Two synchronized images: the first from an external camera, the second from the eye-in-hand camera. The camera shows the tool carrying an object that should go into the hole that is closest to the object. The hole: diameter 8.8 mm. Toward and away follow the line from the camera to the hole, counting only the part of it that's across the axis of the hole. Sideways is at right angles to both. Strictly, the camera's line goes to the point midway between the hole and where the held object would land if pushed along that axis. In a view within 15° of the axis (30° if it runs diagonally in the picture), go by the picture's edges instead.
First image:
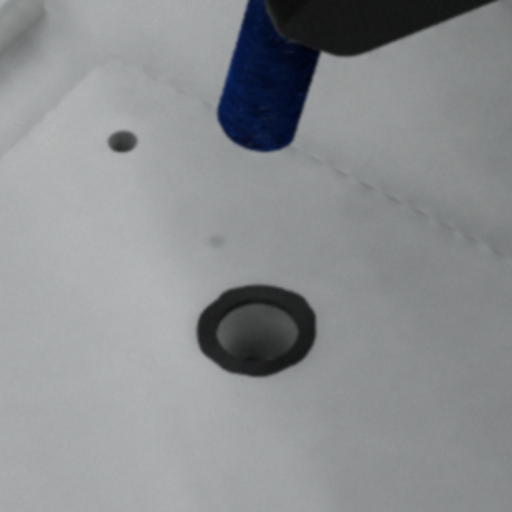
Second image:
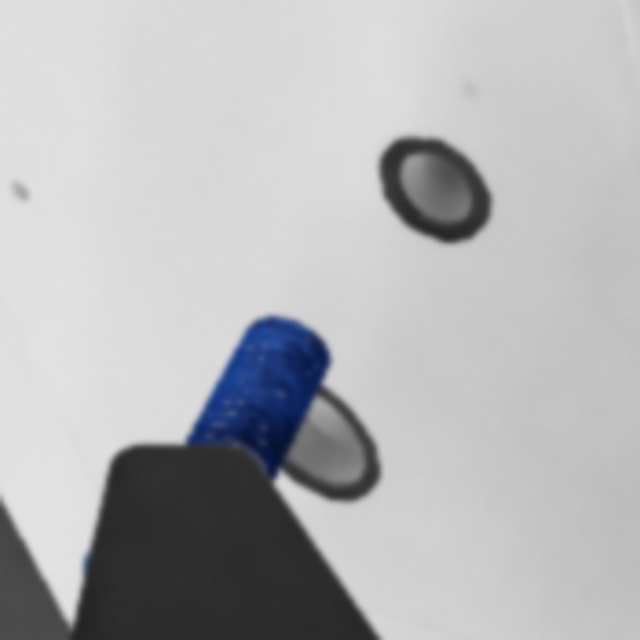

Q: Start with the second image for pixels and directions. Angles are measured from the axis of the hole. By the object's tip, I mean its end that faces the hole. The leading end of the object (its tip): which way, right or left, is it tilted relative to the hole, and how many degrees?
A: Left, 12°
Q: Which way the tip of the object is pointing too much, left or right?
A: It points too much to the left.
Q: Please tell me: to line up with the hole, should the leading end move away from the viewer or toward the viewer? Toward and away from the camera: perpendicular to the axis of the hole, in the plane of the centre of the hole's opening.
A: Away
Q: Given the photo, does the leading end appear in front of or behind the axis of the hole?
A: In front
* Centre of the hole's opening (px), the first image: x=257, y=329
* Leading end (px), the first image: x=255, y=123
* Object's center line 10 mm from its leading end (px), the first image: x=275, y=51
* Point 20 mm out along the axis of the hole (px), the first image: x=253, y=204
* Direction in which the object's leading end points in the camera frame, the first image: [-0.16, 0.70, 0.69]
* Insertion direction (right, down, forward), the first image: [0.06, 0.68, 0.73]
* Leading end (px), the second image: x=288, y=345
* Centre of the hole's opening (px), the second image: x=433, y=190
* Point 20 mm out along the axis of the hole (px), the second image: x=327, y=299
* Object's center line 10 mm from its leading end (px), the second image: x=245, y=427
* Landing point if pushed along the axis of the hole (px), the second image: x=450, y=179
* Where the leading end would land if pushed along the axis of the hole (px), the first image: x=261, y=310
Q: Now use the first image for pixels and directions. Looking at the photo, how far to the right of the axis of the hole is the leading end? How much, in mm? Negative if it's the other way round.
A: 0.5
